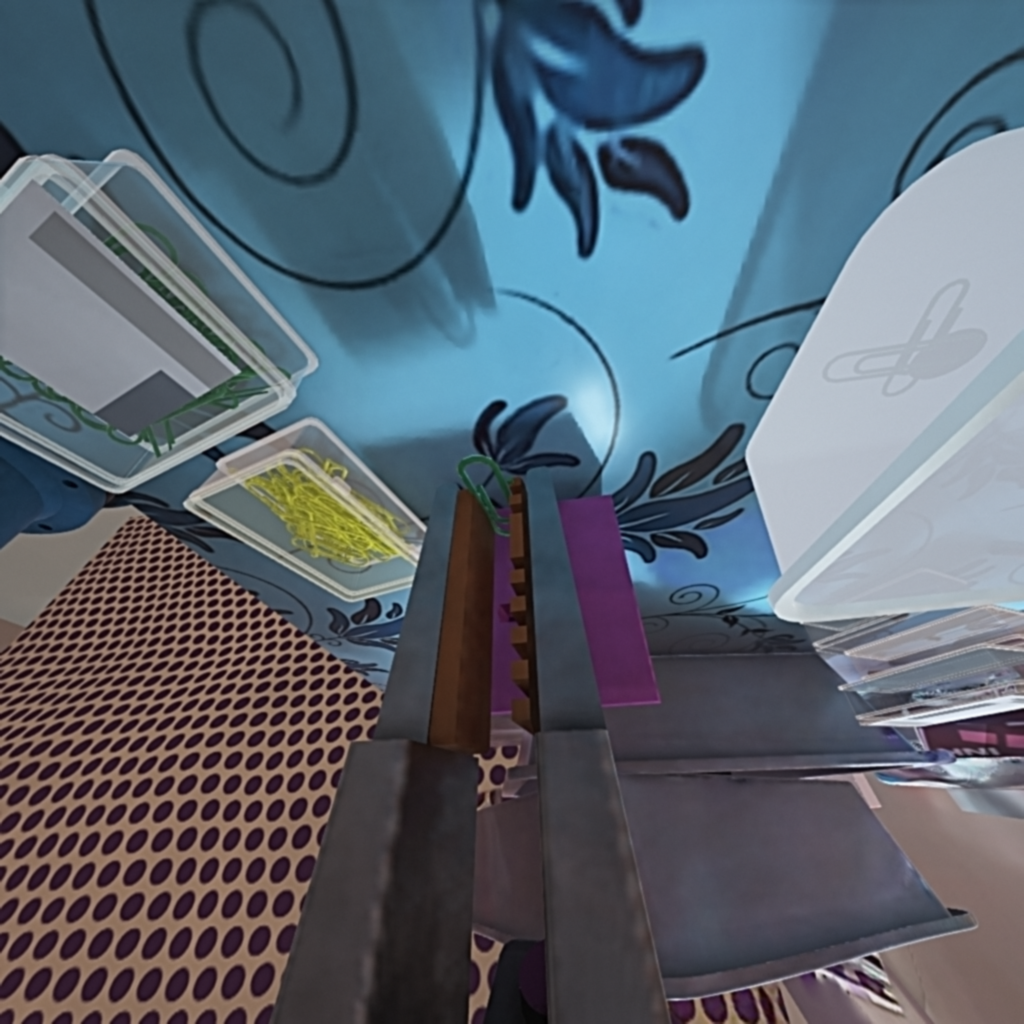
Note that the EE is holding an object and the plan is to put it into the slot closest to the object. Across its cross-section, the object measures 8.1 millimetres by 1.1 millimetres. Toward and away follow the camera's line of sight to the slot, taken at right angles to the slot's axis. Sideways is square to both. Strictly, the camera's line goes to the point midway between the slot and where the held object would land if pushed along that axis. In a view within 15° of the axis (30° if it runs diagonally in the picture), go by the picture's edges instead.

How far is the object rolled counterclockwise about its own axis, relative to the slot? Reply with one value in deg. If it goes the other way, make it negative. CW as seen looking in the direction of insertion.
-1
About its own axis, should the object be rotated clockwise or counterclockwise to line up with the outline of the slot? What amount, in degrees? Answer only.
1 degree counterclockwise
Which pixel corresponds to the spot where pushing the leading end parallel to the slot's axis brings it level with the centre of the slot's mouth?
[531, 578]
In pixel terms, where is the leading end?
[515, 534]
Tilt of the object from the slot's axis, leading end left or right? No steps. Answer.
Right
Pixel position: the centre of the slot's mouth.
[518, 611]
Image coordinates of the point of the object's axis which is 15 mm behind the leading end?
[499, 502]
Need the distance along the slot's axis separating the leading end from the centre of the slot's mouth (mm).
32
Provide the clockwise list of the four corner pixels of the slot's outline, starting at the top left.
[497, 604], [538, 600], [540, 619], [498, 623]
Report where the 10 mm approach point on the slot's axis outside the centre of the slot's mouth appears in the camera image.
[513, 603]
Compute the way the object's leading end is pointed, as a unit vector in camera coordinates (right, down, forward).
[0.21, 0.46, 0.86]
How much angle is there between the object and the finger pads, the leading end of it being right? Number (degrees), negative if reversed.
-1
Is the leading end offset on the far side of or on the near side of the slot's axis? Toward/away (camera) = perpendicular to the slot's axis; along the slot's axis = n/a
Far side
